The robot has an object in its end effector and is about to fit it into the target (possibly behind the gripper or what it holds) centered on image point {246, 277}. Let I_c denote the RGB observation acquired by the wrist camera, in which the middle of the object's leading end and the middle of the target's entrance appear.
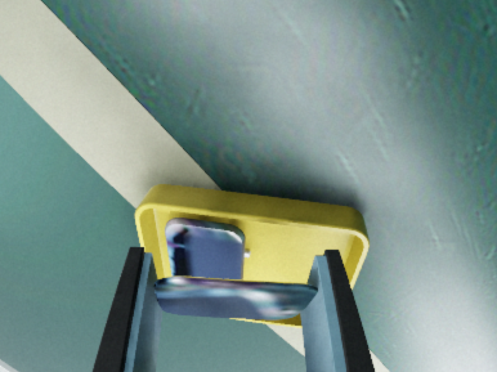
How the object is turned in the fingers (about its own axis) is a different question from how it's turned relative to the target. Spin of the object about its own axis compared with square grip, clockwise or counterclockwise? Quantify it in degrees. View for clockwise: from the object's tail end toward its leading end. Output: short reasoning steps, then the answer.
Across its leading end, its midline runs from (158, 292) to (305, 300)
Square in the fingers, that would run from (159, 294) to (307, 298)
So it's rolled about 6° clockwise
Final answer: clockwise, 6°

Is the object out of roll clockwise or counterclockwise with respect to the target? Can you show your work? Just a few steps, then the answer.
Across its leading end, its midline runs from (158, 292) to (305, 300)
Matched to the target, that would run from (160, 295) to (307, 298)
So it's rolled about 7° clockwise
Final answer: clockwise

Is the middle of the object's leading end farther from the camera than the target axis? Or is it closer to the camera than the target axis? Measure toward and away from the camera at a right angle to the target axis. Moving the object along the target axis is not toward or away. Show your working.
Leading end at (233, 298), target at (246, 277)
Gap along the axis ≈ 35.3 mm
Pushed straight in, it lands at (249, 221)
Its miss has a component of 55.3 px closer to the camera
Scale that way ≈ 1.7 px/mm
Offset = 55.3 / 1.7 = 32.5 mm
Final answer: closer

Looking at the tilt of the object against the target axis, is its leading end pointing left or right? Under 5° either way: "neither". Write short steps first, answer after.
Leading end at (233, 298)
10 mm back along its center line: (232, 330)
If it were straight, that would be at (227, 325)
The difference has a component of 5.7 px right
At about 3.43 px/mm, that's 5.7 / 3.43 = 1.7 mm
Its tail end leans asin(1.7 / 10) = 10° that way, so its leading end points left
Final answer: left

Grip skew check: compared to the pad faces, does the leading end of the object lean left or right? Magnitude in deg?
Hard to tell from this view: somewhere between 30° left and 16° right. A closer look or another angle would help.

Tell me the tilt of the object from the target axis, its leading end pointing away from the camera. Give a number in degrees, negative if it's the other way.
-19

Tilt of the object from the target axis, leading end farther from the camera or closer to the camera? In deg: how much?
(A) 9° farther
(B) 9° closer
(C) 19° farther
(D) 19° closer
D

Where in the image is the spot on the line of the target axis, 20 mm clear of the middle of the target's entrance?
(238, 315)

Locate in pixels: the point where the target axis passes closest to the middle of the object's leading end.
(232, 348)
